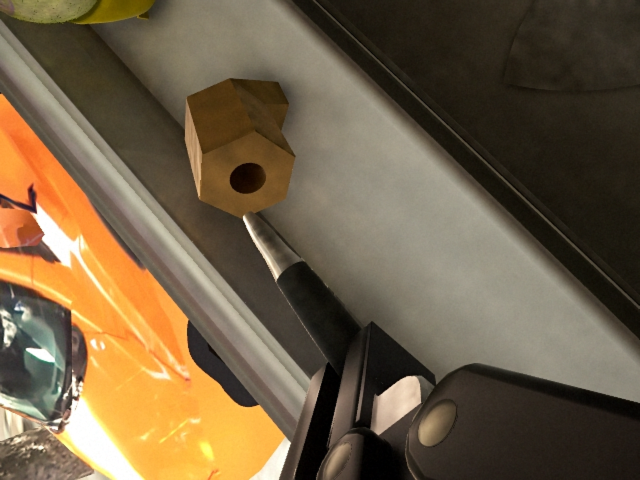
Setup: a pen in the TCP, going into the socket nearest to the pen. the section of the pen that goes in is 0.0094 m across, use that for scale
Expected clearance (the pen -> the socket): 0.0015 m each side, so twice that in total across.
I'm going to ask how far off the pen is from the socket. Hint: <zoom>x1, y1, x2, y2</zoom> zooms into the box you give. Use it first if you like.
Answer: <zoom>170, 140, 330, 300</zoom>
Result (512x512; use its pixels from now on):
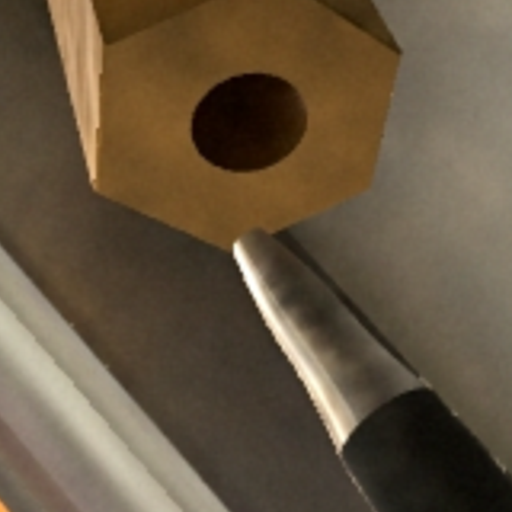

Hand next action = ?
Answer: Tilt the pen's back end 14.0 deg to the left and 16.5 deg nearer to the camera, pivoting on its leading end. Shift the pen 4.3 mm to the right. Then guide it straight in.
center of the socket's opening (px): (250, 124)
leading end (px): (248, 239)
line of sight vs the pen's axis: 58.5 deg
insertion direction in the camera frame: [-0.35, -0.67, 0.66]
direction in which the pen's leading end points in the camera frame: [-0.59, -0.71, 0.38]
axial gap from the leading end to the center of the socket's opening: 17.9 mm
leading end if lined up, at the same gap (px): (292, 229)
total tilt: 21.6 deg
